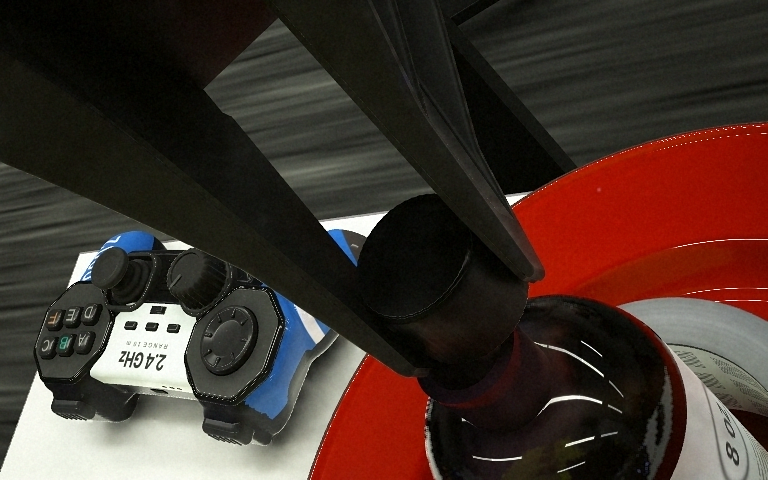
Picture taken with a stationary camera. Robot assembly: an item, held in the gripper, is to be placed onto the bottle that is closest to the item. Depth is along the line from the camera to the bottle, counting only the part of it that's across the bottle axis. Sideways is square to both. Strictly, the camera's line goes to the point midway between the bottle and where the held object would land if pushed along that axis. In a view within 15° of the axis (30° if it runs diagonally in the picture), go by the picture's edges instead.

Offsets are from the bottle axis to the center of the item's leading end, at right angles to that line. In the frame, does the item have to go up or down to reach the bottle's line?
It has to go down in the frame.

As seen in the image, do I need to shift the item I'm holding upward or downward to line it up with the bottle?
downward

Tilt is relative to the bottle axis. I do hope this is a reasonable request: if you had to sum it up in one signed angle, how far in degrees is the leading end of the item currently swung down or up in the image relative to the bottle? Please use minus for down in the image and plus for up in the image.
+3°
